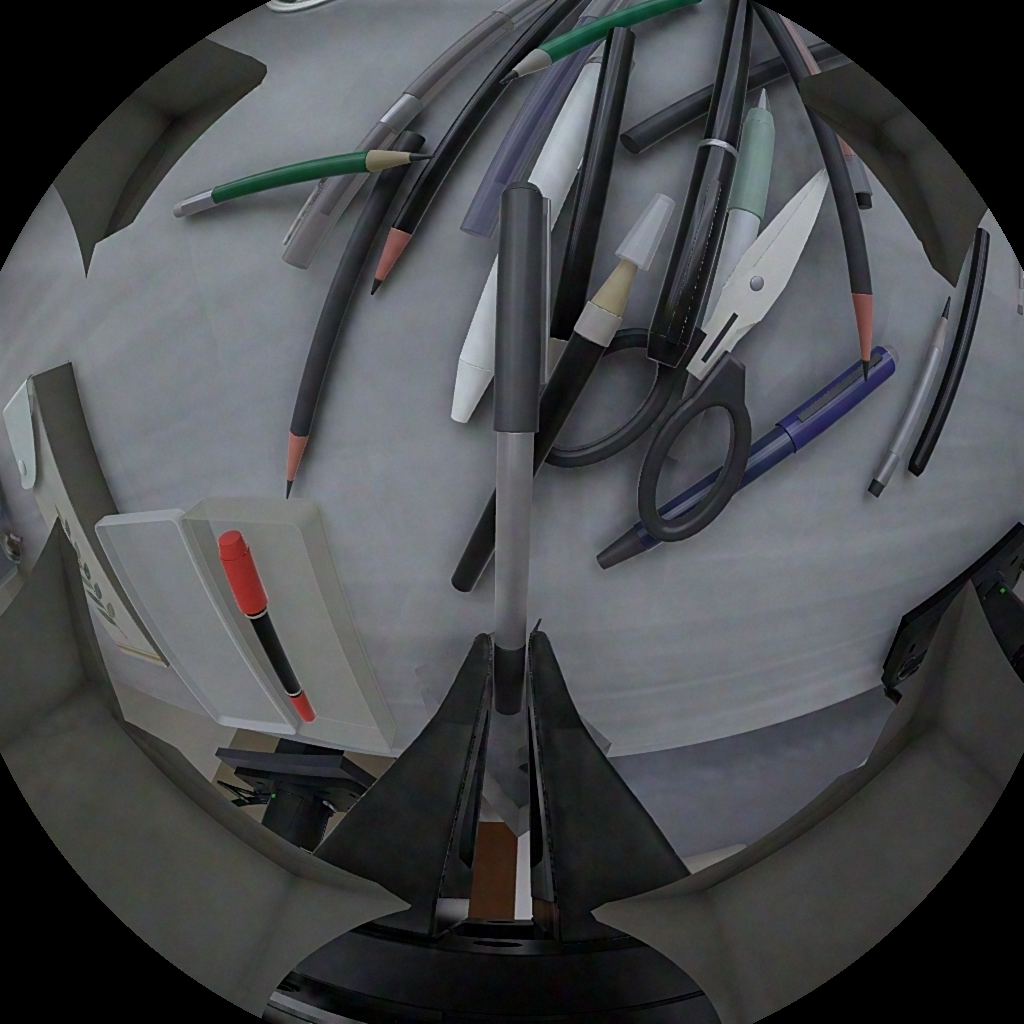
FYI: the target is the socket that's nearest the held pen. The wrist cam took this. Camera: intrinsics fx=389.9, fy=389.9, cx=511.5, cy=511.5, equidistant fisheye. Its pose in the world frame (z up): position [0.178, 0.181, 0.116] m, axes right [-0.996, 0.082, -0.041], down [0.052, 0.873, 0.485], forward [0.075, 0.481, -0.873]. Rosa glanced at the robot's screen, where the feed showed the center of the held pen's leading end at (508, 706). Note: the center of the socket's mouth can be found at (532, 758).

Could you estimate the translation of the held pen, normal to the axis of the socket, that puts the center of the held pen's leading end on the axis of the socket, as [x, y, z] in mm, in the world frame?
[-7.8, 0.6, 7.9]
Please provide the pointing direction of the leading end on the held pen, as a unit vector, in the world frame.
[0.09, 0.96, 0.26]
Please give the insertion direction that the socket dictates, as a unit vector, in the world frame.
[0.08, 1.00, 0.00]
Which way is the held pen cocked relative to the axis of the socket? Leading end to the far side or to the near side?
Near side
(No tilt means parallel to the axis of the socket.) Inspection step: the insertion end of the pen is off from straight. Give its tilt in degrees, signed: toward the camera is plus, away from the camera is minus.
15°
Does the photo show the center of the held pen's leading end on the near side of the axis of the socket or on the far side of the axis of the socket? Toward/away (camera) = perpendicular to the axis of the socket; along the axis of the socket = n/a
Far side
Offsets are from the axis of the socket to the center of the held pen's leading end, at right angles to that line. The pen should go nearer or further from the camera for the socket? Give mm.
Nearer, 7.9 mm.
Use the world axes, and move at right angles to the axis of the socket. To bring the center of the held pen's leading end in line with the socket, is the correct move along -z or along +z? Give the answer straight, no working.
+z
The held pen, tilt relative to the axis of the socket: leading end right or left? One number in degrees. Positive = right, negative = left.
-1
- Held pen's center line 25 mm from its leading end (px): (510, 637)
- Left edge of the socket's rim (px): (514, 758)
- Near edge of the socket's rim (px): (531, 773)
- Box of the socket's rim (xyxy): [514, 744, 549, 773]
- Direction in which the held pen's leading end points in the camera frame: [-0.02, 0.97, 0.25]
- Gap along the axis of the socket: 20.7 mm
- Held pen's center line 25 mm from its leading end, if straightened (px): (507, 653)
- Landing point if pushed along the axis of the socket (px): (508, 737)
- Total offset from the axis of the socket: 11.2 mm
